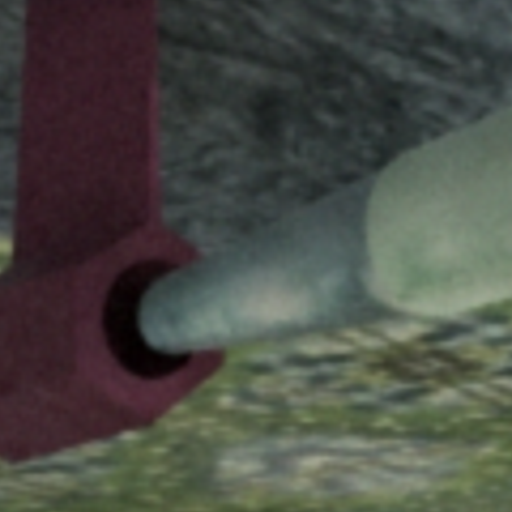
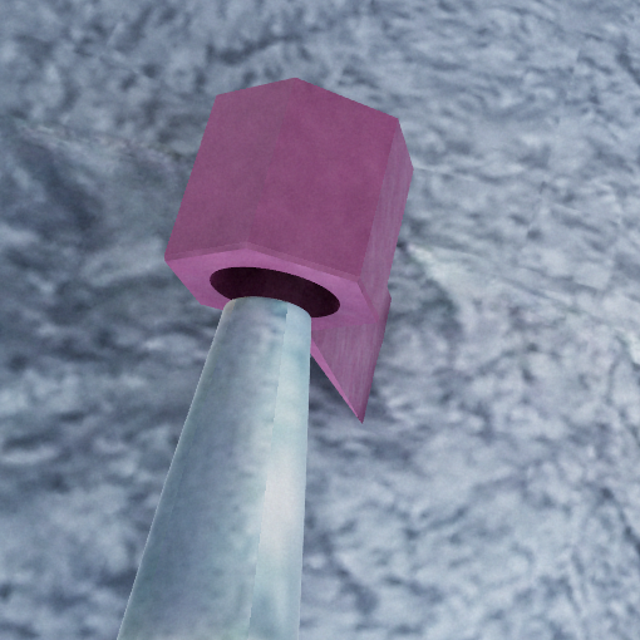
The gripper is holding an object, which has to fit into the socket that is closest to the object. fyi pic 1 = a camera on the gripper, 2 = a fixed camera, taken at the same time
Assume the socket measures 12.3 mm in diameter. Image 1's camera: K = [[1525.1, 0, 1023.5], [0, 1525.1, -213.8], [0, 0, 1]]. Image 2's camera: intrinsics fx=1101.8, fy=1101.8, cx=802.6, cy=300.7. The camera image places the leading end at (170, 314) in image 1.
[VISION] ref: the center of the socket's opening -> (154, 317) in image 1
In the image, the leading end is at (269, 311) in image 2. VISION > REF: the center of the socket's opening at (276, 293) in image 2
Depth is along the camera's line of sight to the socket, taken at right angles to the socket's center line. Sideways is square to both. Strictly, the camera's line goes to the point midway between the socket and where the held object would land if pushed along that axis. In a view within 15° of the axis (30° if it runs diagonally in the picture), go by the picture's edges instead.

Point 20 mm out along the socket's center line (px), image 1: (307, 271)
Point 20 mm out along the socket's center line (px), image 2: (223, 484)
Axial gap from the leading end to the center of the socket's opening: 2.1 mm
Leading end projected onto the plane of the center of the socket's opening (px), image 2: (274, 292)
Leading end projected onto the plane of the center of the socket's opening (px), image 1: (155, 319)
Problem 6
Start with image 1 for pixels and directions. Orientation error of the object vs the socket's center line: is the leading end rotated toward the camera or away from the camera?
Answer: Away
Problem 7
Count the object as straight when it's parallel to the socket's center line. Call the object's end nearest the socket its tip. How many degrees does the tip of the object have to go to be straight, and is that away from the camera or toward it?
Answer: 4°, toward the camera
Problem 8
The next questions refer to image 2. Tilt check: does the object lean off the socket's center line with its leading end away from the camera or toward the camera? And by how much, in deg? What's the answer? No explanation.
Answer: Away, 2°
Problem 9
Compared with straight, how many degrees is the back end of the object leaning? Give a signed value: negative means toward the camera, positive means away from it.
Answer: -2°
